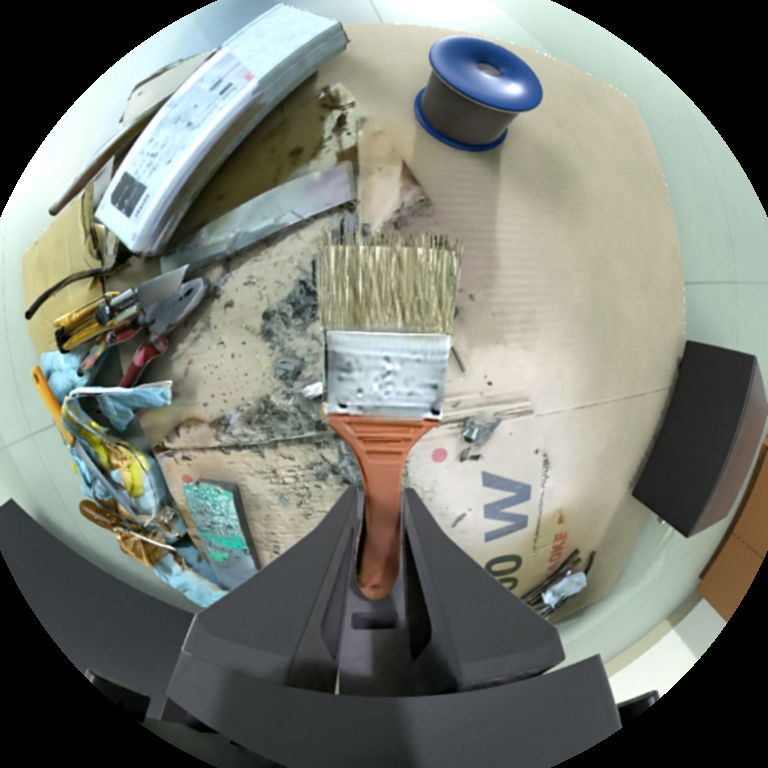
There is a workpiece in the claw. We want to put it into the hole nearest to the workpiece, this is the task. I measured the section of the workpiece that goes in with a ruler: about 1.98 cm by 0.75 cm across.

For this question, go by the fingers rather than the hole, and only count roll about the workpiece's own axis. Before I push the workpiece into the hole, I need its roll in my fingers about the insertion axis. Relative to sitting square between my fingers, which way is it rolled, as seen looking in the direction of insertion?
Counterclockwise
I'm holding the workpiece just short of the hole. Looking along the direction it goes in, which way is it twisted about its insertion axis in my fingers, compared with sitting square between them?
Counterclockwise
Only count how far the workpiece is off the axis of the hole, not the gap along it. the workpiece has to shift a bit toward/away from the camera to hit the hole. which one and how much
toward, 12.5 mm
